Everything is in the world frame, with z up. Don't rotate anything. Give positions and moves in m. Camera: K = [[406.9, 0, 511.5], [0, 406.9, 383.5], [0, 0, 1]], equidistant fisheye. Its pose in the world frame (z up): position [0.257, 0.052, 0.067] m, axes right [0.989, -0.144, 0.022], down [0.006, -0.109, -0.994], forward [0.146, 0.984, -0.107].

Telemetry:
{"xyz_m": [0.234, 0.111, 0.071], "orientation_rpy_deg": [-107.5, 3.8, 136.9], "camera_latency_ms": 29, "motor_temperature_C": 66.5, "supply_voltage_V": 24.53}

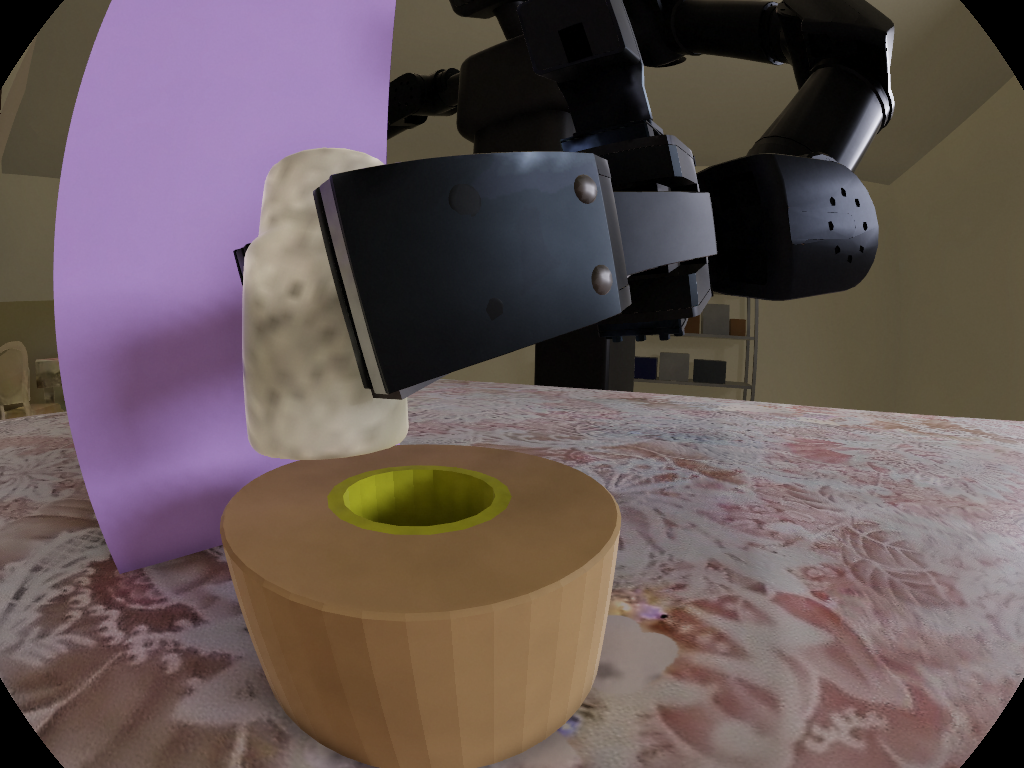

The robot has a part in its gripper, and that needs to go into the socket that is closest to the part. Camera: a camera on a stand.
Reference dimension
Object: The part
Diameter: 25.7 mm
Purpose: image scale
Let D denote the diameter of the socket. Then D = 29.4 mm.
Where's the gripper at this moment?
[0.234, 0.111, 0.071]
